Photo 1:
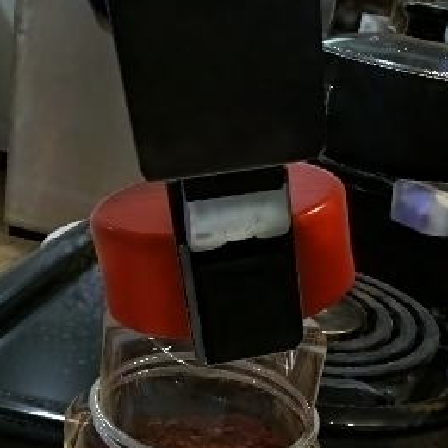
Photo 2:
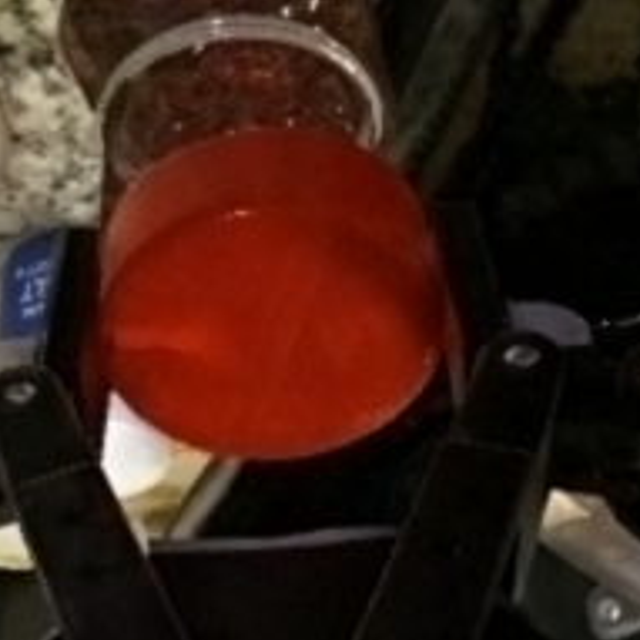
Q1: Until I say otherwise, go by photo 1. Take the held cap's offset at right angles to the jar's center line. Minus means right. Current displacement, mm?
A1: -1.7 mm
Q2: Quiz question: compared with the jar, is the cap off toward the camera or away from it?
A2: Away from it
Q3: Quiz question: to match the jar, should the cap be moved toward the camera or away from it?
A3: Toward it
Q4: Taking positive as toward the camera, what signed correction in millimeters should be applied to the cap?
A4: +3.6 mm
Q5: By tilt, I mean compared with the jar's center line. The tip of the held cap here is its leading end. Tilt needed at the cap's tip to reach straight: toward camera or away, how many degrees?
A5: Toward, 3°
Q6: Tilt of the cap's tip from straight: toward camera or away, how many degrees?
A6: Away, 3°
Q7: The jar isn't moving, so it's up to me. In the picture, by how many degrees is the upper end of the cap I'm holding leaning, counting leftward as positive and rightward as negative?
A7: 16°
